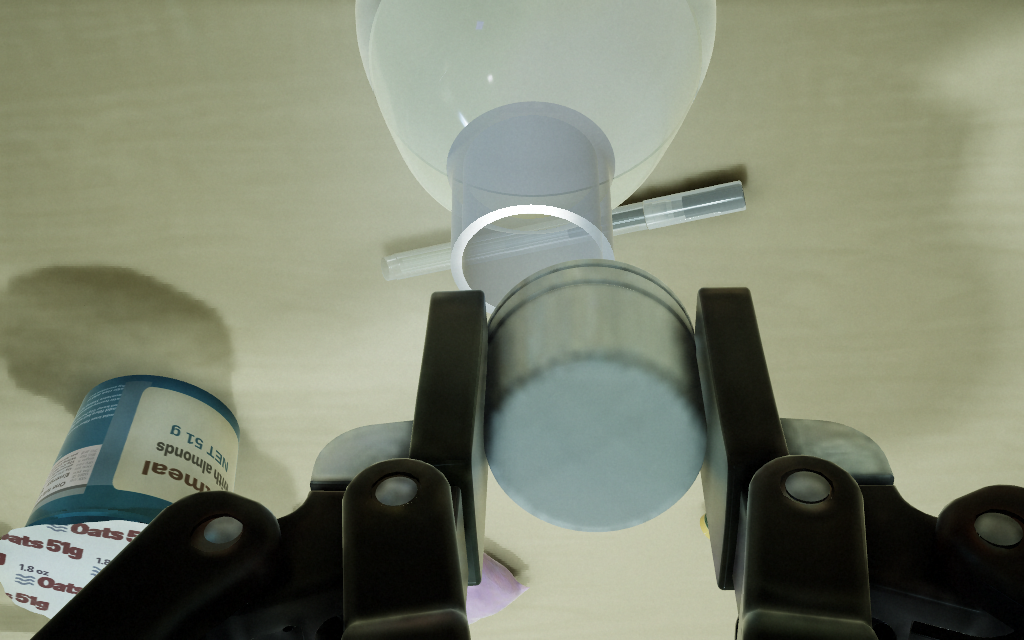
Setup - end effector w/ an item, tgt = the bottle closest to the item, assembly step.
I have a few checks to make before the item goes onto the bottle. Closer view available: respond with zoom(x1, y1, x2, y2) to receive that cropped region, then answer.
zoom(370, 110, 820, 560)
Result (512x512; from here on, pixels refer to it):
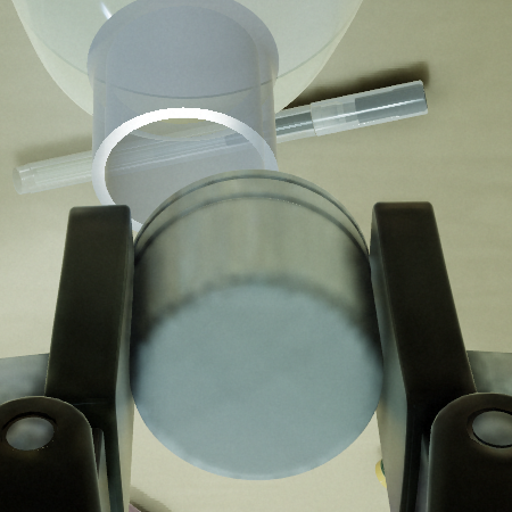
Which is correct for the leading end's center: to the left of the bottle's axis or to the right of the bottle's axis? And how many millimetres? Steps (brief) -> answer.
Leading end at (247, 274), bottle at (185, 178)
Gap along the axis ≈ 11.5 mm
Pushed straight on, it lands at (245, 211)
Its miss has a component of 59.2 px to the right
Scale that way ≈ 7.48 px/mm
Offset = 59.2 / 7.48 = 7.9 mm
So: Right, 7.9 mm
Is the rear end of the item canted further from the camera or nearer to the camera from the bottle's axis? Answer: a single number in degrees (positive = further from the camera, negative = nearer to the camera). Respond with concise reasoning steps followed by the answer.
Leading end at (247, 274)
20 mm back along its center line: (250, 362)
If it were straight, that would be at (252, 400)
The difference has a component of 31.3 px nearer to the camera
At about 5.12 px/mm, that's 31.3 / 5.12 = 6.1 mm
Its rear end leans asin(6.1 / 20) = 18° that way, so its leading end points further from the camera
So: -18
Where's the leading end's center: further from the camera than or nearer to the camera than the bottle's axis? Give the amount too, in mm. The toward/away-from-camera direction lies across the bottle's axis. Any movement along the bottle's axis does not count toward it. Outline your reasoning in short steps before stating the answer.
Leading end at (247, 274), bottle at (185, 178)
Gap along the axis ≈ 11.5 mm
Pushed straight on, it lands at (245, 211)
Its miss has a component of 33.3 px further from the camera
Scale that way ≈ 5.28 px/mm
Offset = 33.3 / 5.28 = 6.3 mm
So: Further, 6.3 mm
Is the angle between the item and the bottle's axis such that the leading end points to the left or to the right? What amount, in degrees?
0°
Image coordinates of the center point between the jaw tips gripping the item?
(249, 265)
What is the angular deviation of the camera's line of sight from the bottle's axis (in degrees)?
44°
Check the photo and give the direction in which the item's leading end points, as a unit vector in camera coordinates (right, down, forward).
[0.04, -0.49, 0.87]
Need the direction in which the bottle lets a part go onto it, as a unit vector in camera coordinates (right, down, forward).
[0.02, -0.73, 0.68]
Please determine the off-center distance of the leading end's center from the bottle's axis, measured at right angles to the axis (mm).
10.1 mm
